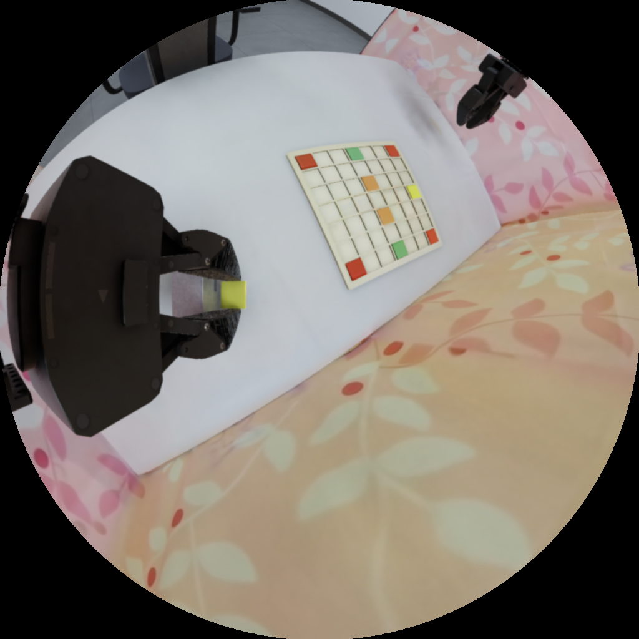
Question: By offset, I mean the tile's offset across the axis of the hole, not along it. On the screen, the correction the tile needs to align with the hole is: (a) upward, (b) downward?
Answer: (a) upward

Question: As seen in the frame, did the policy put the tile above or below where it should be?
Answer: Below

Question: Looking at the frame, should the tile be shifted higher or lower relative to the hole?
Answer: Higher

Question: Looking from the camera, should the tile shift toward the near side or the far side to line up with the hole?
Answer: Near side
